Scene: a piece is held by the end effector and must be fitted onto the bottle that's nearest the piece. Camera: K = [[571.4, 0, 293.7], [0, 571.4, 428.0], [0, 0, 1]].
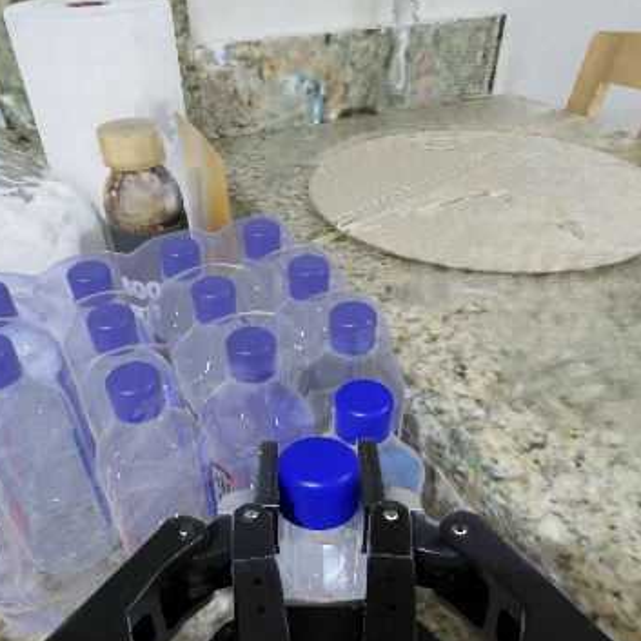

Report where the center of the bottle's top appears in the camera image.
(312,531)
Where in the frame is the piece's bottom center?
(317,502)
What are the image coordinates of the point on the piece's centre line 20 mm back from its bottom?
(318,457)
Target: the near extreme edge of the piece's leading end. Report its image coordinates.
(317,531)
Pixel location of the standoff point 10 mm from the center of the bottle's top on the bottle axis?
(312,515)
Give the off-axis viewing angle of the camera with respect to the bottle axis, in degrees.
36°
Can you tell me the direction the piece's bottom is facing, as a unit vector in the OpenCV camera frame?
[0.01, 0.82, 0.57]
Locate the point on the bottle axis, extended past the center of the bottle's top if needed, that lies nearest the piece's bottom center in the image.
(312,502)
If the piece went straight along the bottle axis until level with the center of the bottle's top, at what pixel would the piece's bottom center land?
(317,531)
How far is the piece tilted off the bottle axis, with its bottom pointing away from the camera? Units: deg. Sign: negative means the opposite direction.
-9
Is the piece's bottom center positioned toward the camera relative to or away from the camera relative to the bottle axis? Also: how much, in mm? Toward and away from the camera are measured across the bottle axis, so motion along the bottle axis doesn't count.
Away, 0.1 mm
